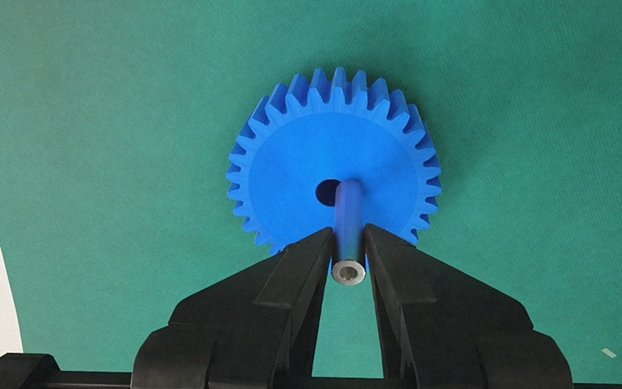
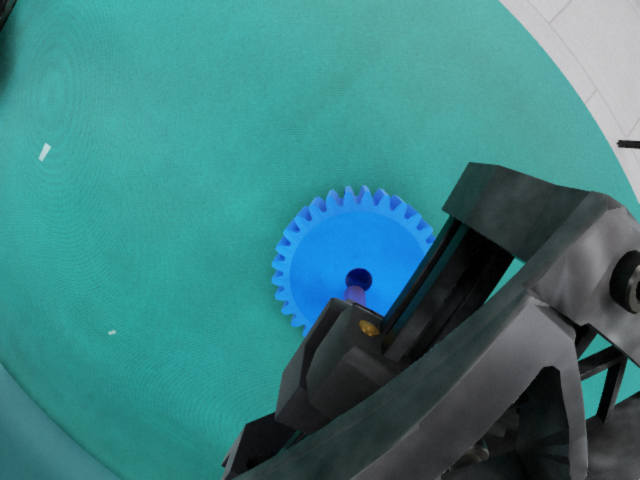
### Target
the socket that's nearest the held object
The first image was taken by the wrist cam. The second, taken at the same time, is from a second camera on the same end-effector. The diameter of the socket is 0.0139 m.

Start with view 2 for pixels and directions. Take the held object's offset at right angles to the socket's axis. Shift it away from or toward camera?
Toward
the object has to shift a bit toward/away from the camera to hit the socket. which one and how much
toward, 7.9 mm
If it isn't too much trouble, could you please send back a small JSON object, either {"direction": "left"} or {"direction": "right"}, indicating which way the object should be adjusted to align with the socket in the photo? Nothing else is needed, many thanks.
{"direction": "right"}
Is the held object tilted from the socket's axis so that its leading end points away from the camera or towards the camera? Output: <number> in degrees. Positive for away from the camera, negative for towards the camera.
1
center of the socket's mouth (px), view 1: (331, 193)
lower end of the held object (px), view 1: (349, 191)
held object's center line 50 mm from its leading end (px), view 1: (348, 266)
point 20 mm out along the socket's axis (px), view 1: (329, 217)
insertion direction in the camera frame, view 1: [0.09, -0.51, 0.85]
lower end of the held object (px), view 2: (354, 295)
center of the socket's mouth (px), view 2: (358, 280)
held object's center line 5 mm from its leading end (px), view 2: (354, 299)
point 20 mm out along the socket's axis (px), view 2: (359, 296)
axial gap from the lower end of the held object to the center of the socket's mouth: 1.7 mm
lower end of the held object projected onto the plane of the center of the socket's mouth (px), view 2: (354, 294)
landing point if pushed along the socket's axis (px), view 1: (349, 189)
